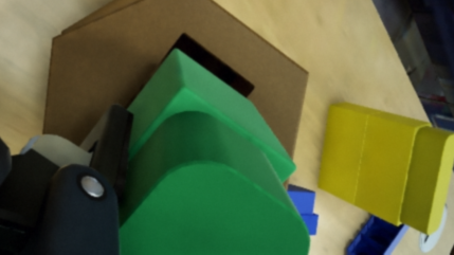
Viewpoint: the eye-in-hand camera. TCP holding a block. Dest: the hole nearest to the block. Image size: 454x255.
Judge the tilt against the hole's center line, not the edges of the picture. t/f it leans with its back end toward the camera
false
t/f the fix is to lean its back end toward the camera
true
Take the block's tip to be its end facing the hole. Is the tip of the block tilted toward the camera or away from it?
toward
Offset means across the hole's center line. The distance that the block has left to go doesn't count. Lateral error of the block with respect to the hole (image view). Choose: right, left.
Left
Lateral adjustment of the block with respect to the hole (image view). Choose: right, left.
Right
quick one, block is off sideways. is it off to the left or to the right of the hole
to the left
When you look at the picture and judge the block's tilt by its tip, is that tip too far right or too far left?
The tip is too far left.
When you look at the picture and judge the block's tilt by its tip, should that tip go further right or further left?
The tip should go further right.
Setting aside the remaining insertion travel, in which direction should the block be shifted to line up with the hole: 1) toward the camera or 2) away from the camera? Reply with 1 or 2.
1
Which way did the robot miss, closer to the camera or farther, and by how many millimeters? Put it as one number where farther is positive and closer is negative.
+3.9 mm
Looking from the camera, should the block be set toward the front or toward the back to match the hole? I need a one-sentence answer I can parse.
It should be set toward the front.
